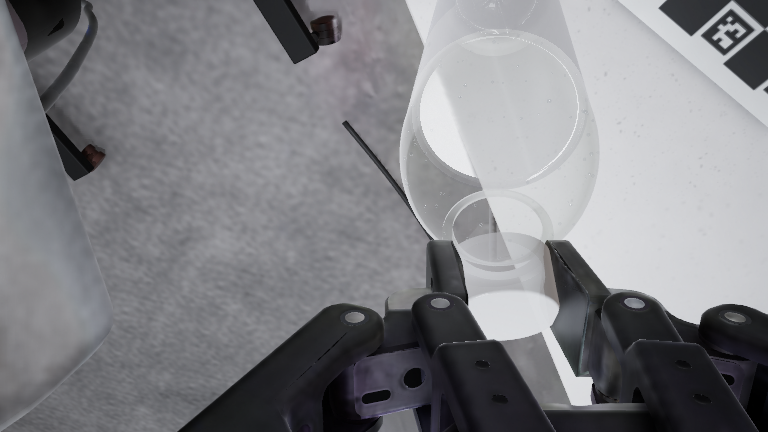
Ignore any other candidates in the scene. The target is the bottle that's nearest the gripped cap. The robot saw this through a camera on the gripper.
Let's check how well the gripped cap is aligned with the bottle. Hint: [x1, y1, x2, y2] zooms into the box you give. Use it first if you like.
[370, 130, 610, 370]
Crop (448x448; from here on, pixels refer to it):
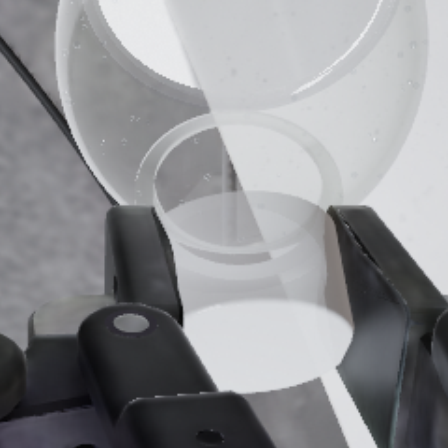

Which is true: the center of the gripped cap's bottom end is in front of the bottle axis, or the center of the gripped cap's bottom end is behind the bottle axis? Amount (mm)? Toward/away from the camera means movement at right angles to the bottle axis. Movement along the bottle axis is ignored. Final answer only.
0.5 mm in front

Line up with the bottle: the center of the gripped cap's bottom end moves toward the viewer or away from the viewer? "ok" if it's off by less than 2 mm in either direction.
ok

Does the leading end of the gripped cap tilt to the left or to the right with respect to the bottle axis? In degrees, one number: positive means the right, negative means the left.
-6

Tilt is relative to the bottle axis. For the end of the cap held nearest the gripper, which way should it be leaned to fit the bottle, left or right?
left

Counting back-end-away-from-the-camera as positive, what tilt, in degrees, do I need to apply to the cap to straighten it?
-19 degrees

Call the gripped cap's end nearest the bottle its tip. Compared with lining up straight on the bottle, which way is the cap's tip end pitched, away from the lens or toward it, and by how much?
Toward the lens, 19°

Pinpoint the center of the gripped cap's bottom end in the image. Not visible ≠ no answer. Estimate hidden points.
x=237, y=245

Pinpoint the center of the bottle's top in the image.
x=237, y=203

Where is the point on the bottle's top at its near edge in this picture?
x=236, y=116

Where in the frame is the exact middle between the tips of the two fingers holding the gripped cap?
x=233, y=261

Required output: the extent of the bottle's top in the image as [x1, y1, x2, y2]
[133, 117, 343, 281]

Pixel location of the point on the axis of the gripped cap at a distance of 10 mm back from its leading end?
x=244, y=303

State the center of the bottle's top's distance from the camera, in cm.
18.4 cm

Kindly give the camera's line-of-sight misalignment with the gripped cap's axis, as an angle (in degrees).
59

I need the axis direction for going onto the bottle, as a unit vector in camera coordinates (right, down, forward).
[0.15, -0.57, 0.81]

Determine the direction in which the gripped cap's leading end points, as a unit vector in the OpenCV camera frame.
[0.00, -0.81, 0.59]

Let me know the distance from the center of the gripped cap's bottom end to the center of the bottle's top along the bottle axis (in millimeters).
11.2

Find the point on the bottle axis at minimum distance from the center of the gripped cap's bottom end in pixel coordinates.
x=237, y=248

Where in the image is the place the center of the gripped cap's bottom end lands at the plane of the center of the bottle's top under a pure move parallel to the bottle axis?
x=237, y=201
